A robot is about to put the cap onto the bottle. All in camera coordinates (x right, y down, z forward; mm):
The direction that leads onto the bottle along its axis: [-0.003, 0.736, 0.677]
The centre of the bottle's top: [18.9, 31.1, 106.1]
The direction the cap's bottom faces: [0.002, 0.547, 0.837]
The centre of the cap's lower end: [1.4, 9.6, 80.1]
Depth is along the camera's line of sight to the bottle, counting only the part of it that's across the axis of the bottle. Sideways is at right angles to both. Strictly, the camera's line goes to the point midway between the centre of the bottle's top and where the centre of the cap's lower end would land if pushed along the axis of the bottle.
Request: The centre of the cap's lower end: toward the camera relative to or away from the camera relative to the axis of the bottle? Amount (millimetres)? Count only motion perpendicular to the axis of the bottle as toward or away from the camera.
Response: Toward, 8 mm
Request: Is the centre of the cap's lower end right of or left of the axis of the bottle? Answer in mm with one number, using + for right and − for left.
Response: -16
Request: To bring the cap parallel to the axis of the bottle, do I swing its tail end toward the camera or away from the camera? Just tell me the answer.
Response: Away
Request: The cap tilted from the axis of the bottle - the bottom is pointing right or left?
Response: Left
